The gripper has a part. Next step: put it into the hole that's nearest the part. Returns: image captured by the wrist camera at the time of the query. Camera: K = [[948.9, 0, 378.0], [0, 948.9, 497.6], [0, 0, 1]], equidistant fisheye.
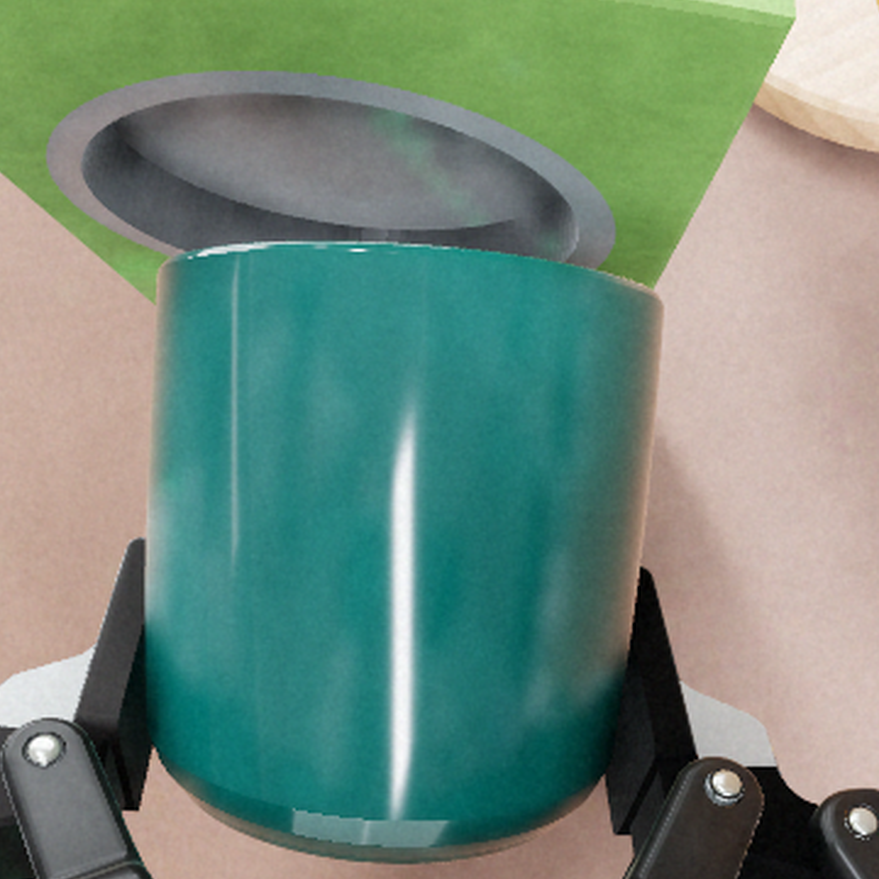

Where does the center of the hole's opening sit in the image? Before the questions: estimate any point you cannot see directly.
(327, 214)

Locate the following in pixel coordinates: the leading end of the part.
(411, 284)

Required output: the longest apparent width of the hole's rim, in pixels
502 px

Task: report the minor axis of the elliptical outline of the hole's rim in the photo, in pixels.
185 px

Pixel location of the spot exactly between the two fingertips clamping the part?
(388, 564)

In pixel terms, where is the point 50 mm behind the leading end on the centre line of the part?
(387, 625)

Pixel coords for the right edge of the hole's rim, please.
(570, 255)

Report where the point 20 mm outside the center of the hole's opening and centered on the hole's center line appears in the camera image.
(306, 338)

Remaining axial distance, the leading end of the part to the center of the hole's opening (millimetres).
11.3 mm

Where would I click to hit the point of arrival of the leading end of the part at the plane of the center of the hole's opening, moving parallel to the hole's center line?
(421, 213)

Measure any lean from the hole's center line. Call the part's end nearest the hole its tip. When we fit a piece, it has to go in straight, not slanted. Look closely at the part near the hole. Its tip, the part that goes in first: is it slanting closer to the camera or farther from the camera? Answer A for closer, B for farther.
A

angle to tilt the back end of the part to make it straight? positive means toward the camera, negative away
+10°

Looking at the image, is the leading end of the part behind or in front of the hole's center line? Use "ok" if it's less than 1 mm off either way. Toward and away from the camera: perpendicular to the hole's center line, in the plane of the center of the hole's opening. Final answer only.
In front

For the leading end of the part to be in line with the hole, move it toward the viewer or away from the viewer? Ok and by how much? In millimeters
Away, 6.4 mm
